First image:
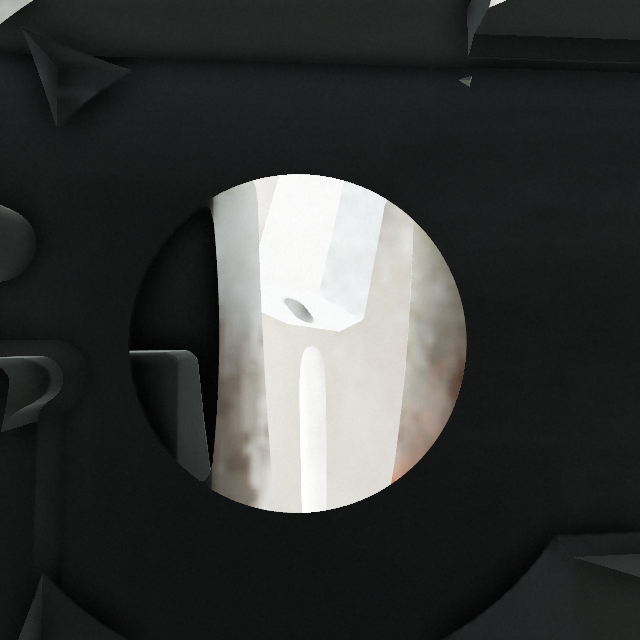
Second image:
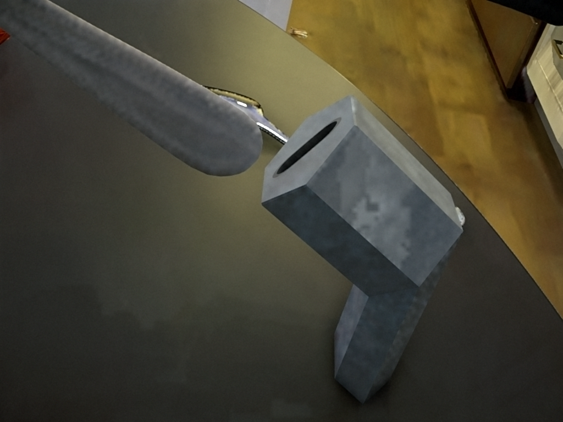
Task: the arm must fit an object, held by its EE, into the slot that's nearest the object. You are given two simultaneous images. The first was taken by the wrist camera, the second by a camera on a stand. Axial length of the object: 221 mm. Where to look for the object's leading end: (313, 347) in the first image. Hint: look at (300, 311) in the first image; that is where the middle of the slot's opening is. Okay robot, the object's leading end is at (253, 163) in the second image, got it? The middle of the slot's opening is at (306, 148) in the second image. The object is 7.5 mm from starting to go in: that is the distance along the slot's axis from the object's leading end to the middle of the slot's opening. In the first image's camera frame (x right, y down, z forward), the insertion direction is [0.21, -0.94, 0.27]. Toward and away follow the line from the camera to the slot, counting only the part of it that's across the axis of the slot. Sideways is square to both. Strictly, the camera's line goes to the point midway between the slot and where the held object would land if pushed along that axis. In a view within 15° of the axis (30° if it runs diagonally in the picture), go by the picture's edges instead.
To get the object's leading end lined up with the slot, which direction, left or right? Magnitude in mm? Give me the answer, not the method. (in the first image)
Left, 6.4 mm

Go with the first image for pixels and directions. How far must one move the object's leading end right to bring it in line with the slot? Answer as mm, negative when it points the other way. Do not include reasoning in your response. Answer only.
-6.4
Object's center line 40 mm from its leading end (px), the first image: (314, 482)
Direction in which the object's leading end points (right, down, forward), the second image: [0.73, 0.45, 0.52]

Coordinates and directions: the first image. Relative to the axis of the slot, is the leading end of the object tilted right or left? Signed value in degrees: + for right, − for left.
-12.9

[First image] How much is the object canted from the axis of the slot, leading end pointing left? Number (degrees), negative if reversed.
+12.9
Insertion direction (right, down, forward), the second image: [0.70, 0.61, 0.36]
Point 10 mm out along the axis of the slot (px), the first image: (292, 344)

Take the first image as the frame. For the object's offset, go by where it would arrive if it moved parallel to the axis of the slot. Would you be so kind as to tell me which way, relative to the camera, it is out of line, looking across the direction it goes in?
Away from the camera

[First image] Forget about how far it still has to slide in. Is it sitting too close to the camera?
No
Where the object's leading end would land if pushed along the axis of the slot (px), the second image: (273, 181)
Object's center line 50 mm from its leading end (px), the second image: (85, 56)
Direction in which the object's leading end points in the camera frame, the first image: [-0.02, -0.96, 0.27]
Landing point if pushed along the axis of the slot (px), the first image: (318, 325)

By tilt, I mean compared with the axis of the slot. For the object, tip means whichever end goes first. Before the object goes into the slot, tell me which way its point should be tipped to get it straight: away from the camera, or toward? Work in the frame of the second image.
Toward
